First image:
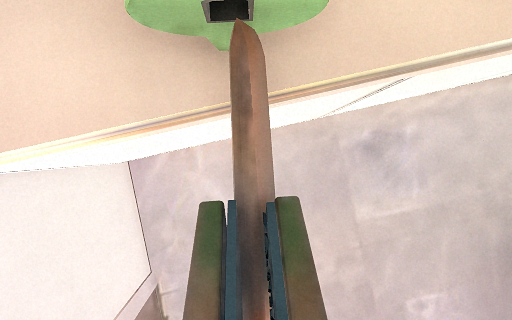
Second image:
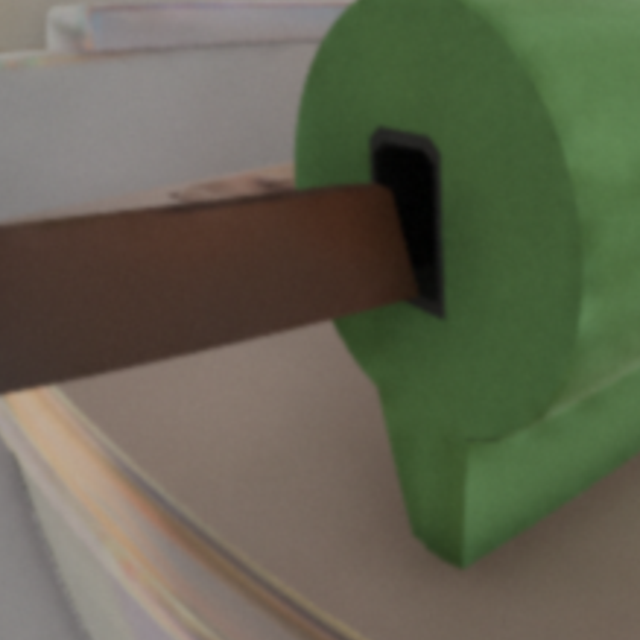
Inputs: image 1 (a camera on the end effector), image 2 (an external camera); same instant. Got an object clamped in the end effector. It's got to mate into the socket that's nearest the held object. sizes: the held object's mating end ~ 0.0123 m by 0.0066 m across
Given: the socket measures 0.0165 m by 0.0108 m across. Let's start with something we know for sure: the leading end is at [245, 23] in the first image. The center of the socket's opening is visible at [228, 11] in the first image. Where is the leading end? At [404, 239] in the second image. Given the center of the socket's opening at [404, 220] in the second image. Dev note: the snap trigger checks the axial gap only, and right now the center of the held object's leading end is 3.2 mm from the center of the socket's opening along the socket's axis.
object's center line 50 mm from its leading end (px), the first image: [255, 214]
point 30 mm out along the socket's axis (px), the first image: [235, 126]
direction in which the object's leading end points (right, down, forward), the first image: [-0.05, -1.00, 0.02]
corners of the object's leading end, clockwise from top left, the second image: [385, 184], [393, 180], [423, 295], [415, 297]
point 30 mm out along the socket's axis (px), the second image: [142, 278]
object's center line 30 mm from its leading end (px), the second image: [120, 292]
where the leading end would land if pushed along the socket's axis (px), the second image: [428, 233]
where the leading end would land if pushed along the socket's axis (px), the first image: [244, 10]

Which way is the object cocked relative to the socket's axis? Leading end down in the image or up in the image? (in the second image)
down

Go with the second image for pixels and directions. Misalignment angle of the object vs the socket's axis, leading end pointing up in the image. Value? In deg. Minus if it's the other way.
-2.3

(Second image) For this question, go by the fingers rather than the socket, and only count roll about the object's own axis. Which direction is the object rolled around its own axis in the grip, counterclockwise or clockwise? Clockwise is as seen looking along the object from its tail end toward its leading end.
counterclockwise

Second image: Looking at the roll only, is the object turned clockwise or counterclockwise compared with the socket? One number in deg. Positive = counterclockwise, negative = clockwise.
24.6

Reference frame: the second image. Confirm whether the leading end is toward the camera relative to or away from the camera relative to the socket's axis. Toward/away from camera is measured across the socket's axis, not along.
toward

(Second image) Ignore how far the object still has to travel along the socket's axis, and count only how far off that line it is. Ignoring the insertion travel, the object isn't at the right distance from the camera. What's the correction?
Move it farther from the camera.

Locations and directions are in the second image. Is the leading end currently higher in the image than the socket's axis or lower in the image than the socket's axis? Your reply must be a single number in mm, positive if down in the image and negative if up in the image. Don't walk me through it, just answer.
2

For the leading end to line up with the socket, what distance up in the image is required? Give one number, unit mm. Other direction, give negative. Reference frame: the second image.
2
